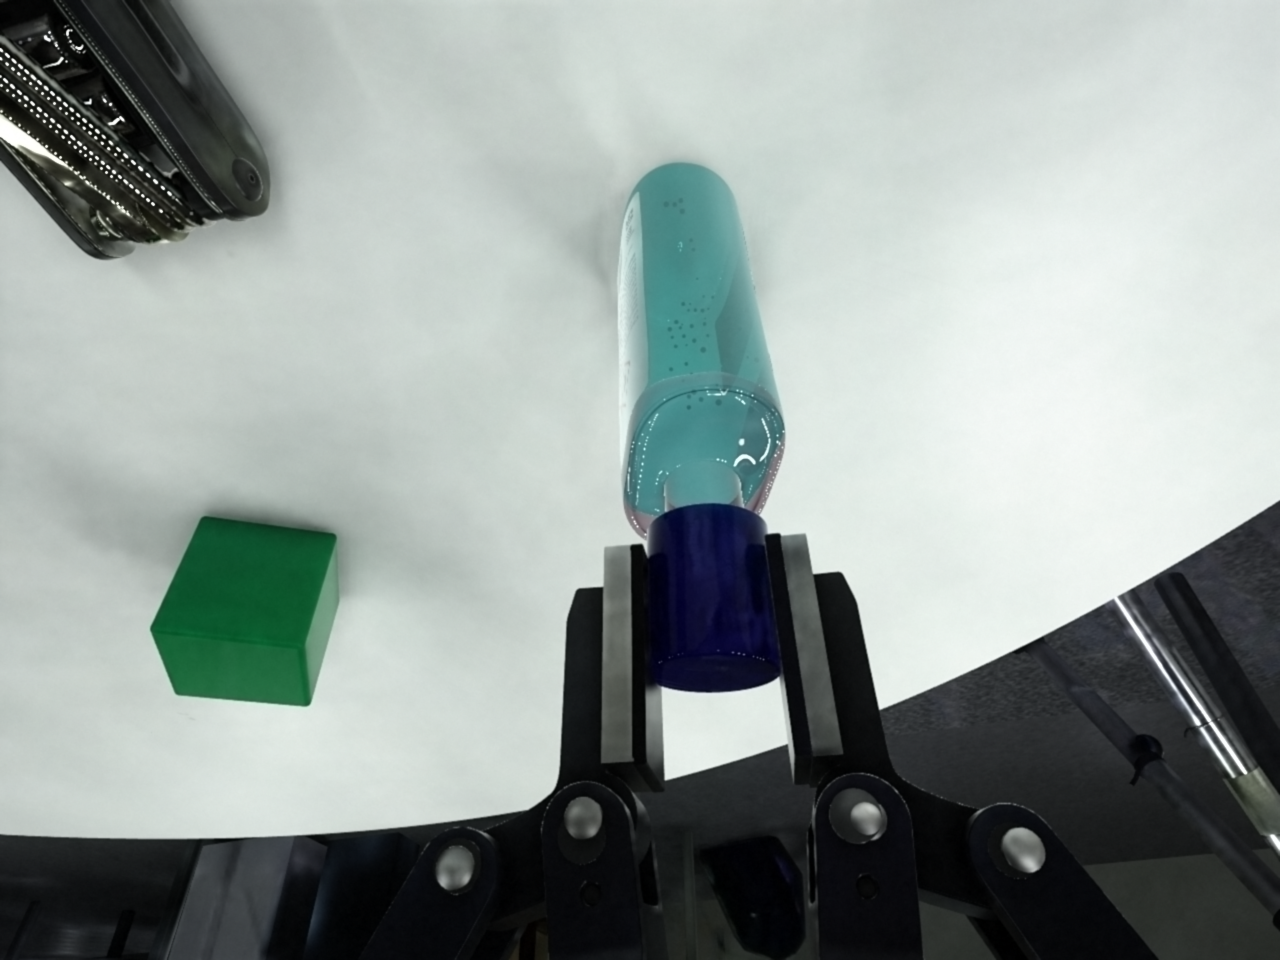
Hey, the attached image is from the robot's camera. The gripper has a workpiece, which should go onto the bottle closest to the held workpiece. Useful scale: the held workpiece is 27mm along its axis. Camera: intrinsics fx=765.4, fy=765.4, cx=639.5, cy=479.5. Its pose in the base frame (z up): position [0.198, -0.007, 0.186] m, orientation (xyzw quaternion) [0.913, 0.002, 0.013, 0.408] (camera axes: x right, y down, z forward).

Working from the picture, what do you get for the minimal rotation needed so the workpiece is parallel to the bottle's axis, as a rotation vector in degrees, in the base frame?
[-11, 1, 0]

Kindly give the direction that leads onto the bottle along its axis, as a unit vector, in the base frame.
[0.00, 0.00, -1.00]

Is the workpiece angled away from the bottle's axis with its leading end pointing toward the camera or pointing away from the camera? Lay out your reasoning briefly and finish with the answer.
Leading end at (707, 531)
20 mm back along its center line: (711, 635)
If it were straight, that would be at (716, 625)
The difference has a component of 11.5 px away from the camera
At about 3.05 px/mm, that's 11.5 / 3.05 = 3.8 mm
Its tail end leans asin(3.8 / 20) = 11° that way, so its leading end points toward the camera
Answer: Toward

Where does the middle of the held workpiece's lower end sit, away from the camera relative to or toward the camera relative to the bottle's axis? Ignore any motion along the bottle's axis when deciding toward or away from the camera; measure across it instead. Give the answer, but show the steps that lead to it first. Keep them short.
Leading end at (707, 531), bottle at (701, 488)
Gap along the axis ≈ 12.4 mm
Pushed straight on, it lands at (701, 480)
Its miss has a component of 7.7 px toward the camera
Scale that way ≈ 3.35 px/mm
Offset = 7.7 / 3.35 = 2.3 mm
Answer: Toward

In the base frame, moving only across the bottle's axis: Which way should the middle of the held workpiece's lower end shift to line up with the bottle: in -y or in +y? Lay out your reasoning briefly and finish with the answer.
Move right ≈ -0.2 mm, along [0.99, 0.14, 0.00]
Move away from the camera ≈ 2.3 mm, along [0.14, -0.99, 0.00]
y: -0.2 × 0.14 + 2.3 × -0.99 = -2.3 mm
Answer: -y

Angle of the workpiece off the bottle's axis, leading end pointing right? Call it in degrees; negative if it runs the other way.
3

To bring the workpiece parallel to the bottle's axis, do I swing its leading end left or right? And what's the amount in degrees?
3° left

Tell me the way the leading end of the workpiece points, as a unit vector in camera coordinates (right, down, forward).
[0.01, -0.86, 0.51]
